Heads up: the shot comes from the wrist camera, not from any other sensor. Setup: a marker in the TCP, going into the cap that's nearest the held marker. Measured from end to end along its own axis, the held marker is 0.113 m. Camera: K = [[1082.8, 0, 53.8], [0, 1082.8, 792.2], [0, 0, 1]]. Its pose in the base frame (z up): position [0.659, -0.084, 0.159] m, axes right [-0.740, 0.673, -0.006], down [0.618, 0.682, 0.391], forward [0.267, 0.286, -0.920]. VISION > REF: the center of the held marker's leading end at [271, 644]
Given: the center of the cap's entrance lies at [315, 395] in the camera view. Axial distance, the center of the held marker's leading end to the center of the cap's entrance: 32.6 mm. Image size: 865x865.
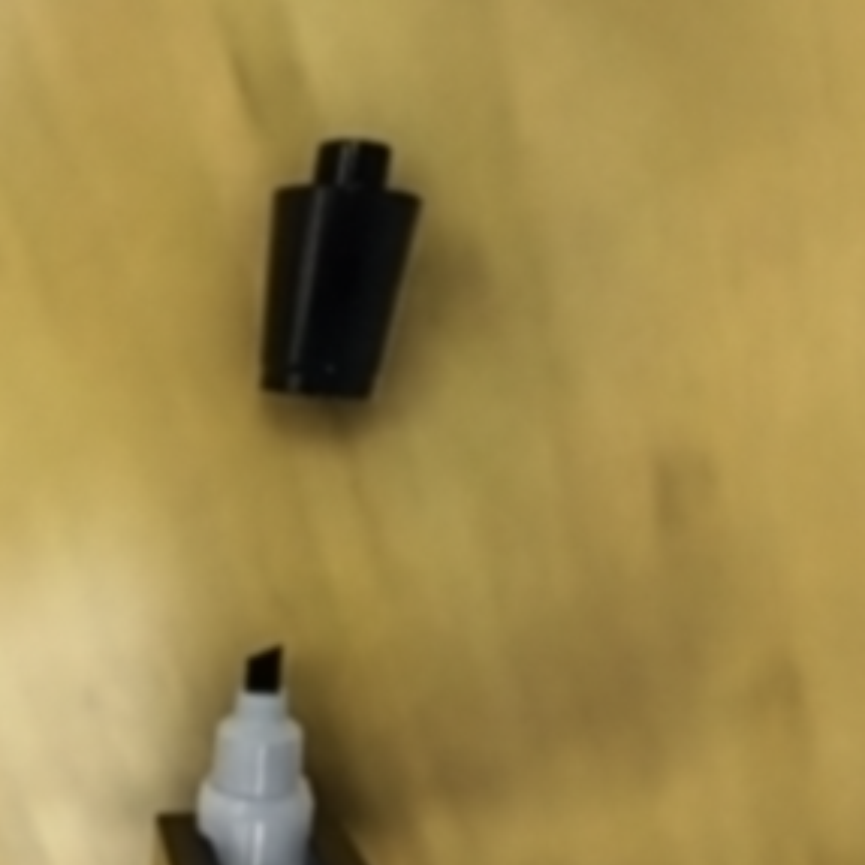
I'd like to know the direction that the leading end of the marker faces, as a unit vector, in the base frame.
[-0.66, -0.75, 0.00]

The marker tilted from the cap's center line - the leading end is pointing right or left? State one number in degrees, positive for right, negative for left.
-5

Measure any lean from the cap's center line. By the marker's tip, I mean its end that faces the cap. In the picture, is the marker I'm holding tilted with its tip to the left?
Yes

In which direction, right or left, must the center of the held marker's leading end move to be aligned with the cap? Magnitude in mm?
right, 0.4 mm

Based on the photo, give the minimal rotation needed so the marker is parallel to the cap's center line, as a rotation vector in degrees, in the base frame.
[0, 0, -5]
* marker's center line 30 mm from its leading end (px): [258, 838]
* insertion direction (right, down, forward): [0.08, -0.92, -0.39]
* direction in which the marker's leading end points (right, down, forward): [-0.01, -0.92, -0.39]
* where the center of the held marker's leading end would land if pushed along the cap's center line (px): [311, 395]
